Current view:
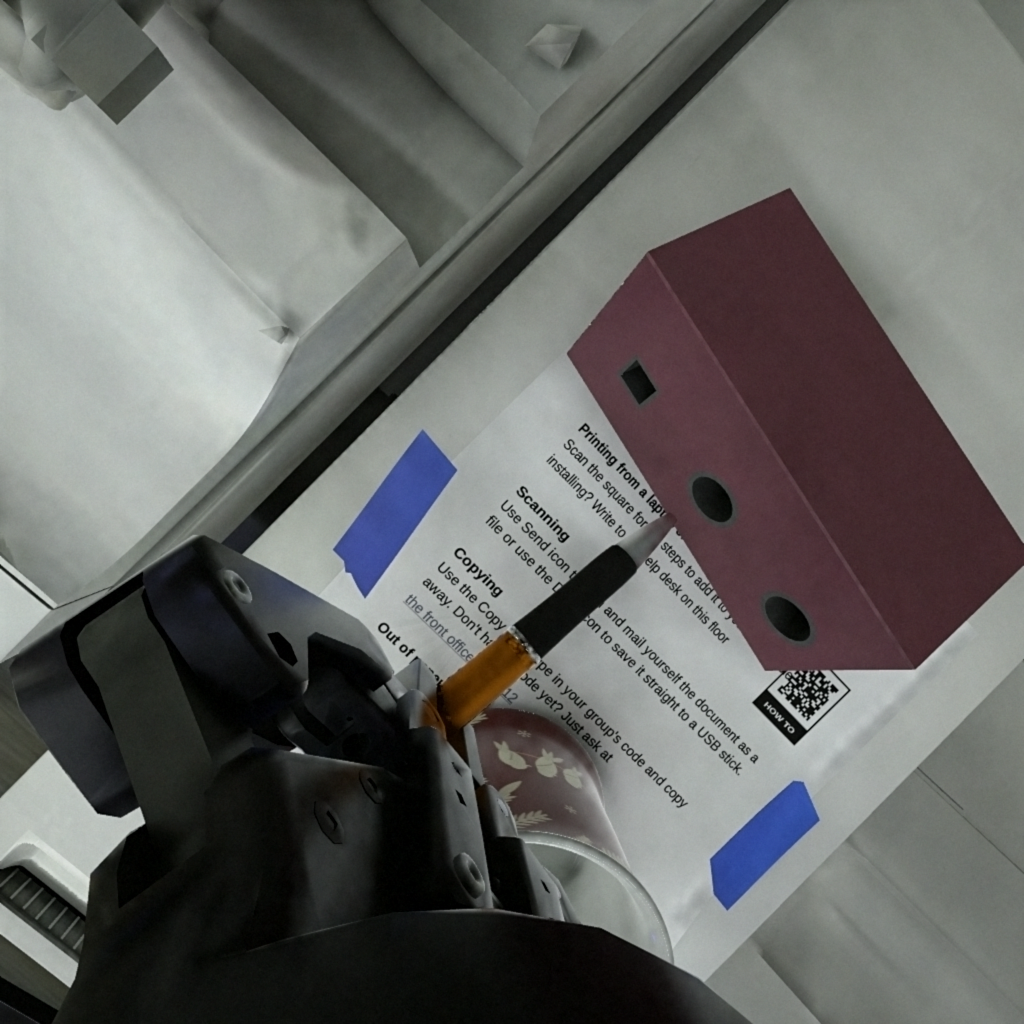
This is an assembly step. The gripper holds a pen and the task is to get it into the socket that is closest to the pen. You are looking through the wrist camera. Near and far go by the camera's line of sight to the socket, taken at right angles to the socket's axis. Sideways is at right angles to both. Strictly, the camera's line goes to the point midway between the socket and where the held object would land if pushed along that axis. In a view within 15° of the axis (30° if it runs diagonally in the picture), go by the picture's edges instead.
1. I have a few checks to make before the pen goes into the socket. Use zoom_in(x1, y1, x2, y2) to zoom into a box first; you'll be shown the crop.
zoom_in(550, 400, 800, 650)
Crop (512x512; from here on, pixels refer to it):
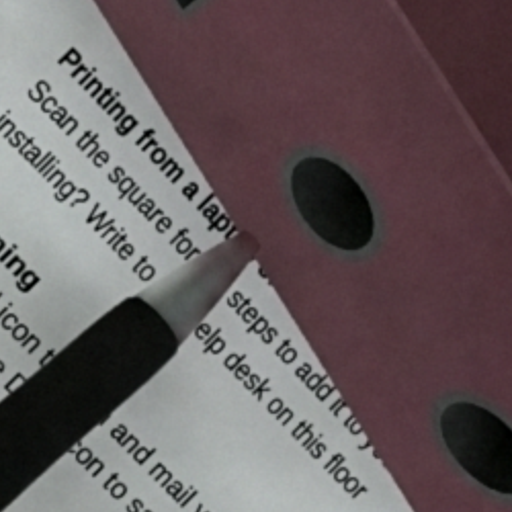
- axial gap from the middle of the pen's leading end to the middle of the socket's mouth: 15 mm
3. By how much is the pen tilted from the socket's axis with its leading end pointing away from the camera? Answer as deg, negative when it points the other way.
-11.8
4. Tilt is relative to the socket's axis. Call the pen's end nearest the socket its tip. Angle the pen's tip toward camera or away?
away
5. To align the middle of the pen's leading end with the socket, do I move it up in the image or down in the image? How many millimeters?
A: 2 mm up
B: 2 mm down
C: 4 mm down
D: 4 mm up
B
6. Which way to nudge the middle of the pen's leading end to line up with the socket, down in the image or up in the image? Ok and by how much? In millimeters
down, 2 mm
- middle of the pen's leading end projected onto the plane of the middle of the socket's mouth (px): (324, 191)
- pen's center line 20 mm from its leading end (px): (144, 330)
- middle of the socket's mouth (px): (331, 204)
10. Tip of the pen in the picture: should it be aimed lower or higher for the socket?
lower
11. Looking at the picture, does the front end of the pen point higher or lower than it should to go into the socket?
higher
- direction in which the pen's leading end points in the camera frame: [0.77, -0.62, 0.18]
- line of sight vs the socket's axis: 53.8°
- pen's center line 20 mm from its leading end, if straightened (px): (143, 311)
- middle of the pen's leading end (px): (251, 239)
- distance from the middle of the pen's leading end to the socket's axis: 2 mm
